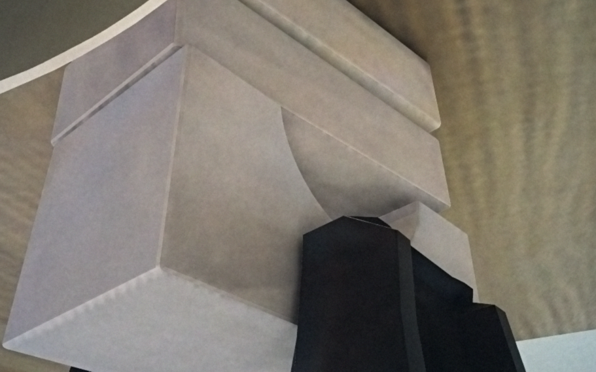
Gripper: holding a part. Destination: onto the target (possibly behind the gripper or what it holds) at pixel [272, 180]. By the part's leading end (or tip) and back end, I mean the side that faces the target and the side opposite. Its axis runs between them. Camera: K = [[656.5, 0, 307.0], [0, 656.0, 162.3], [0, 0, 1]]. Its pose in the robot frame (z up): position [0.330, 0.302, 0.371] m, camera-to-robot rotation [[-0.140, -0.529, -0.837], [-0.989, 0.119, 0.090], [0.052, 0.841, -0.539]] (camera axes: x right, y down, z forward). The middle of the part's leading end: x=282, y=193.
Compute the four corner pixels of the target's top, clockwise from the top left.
x=45, y=146, x=175, y=40, x=455, y=208, x=327, y=262
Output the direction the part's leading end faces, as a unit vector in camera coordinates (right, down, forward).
[-0.01, -0.81, 0.58]
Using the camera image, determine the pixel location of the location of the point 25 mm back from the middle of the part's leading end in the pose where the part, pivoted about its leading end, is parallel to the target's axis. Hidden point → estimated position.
x=288, y=353
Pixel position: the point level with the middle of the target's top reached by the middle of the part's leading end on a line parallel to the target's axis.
x=282, y=179
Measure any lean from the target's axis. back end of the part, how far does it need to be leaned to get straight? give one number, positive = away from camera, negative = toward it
+3°
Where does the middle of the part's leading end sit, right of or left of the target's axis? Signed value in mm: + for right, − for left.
1.6
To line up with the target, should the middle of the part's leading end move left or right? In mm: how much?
left, 1.6 mm
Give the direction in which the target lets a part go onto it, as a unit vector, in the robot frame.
[0.00, 0.00, -1.00]
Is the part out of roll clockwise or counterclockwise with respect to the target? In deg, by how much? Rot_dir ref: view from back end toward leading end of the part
clockwise, 1°
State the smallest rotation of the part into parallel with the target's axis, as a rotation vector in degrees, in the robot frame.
[2, -3, 0]
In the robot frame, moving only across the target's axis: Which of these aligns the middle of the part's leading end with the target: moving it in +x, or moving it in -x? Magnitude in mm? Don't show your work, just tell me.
0.0 mm
